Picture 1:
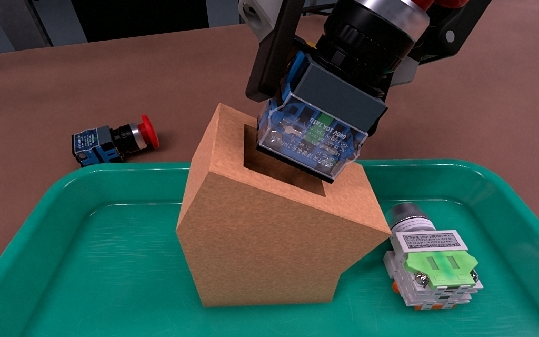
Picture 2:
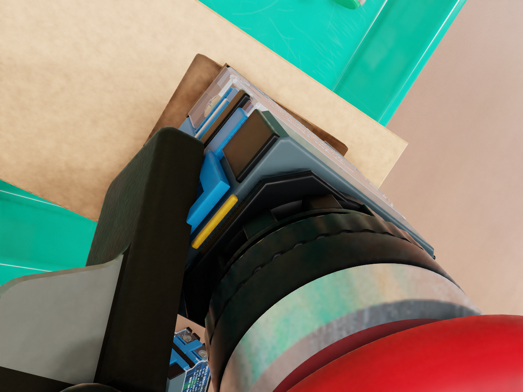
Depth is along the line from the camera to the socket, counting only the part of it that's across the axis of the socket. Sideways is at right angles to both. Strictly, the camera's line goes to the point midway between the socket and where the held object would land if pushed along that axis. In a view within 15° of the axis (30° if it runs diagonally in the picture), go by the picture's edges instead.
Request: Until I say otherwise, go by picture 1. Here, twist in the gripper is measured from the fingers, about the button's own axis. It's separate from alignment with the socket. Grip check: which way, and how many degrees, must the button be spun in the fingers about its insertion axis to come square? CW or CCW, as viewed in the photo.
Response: CCW 7.5°
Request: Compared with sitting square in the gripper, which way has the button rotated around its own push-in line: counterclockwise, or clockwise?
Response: It has rotated clockwise, by 7.5 degrees.
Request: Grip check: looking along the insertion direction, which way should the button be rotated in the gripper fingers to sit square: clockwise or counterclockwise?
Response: Counterclockwise
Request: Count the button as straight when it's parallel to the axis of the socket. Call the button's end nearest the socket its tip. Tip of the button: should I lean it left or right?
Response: Left.
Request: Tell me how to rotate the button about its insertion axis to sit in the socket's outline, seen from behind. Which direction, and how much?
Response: Counterclockwise, 6.1 degrees
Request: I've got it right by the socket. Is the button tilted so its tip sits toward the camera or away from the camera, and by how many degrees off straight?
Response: Tip toward the camera, 5.7°
